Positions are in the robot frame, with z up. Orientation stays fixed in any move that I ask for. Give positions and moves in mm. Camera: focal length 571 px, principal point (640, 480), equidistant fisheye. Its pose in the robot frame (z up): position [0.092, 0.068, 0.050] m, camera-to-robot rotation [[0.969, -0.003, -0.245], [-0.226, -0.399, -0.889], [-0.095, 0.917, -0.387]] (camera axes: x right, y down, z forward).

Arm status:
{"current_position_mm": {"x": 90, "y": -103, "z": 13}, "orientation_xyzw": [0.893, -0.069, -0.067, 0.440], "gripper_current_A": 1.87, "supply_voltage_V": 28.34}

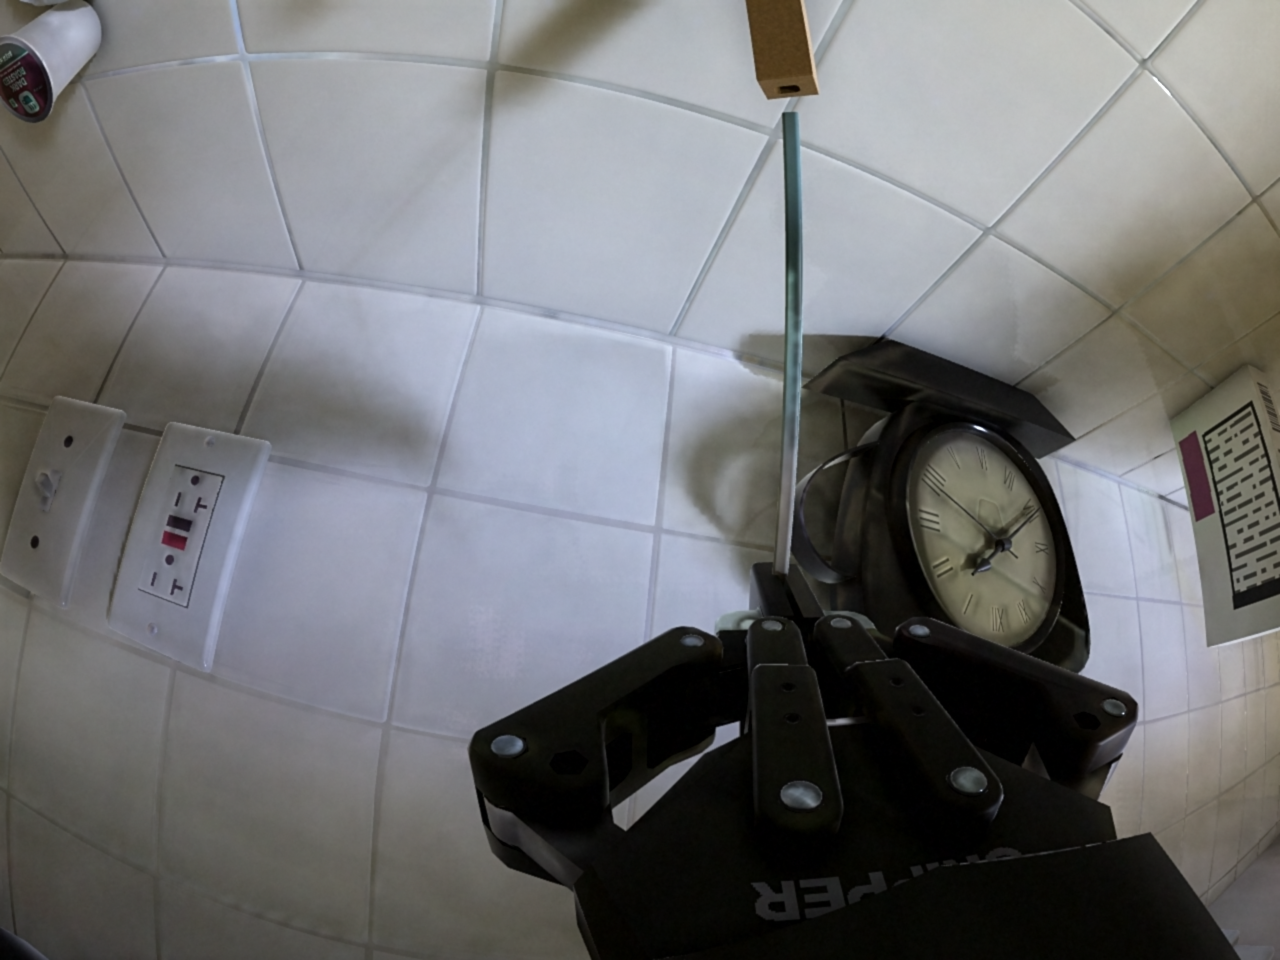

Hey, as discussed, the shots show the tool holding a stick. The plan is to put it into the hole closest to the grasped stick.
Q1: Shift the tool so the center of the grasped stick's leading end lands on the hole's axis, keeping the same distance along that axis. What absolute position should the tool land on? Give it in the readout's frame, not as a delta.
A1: {"x": 90, "y": -103, "z": 13}
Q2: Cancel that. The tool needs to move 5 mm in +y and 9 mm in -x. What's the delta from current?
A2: {"x": -9, "y": 5, "z": 0}
